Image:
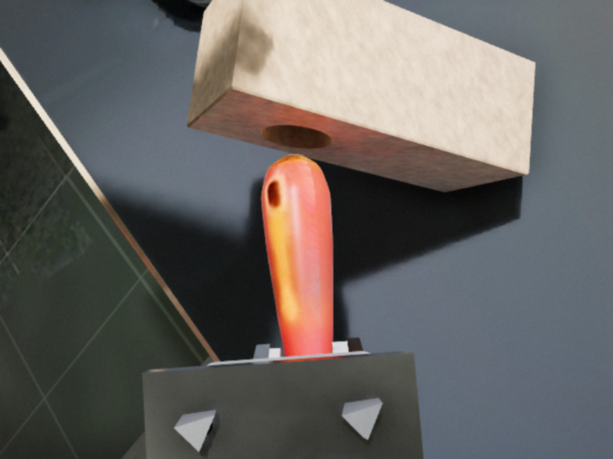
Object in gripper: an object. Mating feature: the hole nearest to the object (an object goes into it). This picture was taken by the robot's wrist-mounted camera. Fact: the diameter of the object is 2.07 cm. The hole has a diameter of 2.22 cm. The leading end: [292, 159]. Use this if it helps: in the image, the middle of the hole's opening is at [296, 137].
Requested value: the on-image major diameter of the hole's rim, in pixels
72 px

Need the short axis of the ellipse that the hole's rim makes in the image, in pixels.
22 px

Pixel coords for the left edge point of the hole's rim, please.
[260, 133]

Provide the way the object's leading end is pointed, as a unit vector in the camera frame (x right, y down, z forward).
[-0.08, -0.96, 0.28]

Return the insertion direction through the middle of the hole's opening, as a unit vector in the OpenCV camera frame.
[0.11, -0.98, 0.16]

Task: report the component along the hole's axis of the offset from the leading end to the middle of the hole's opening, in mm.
6.7 mm

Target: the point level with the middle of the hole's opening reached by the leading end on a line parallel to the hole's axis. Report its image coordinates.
[295, 138]

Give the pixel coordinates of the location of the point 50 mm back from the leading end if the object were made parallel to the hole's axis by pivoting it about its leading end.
[272, 322]

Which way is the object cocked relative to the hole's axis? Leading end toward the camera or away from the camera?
away

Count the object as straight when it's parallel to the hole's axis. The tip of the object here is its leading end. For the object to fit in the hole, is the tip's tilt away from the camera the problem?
Yes

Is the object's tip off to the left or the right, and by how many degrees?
The left, 11°

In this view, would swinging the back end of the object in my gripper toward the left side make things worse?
No
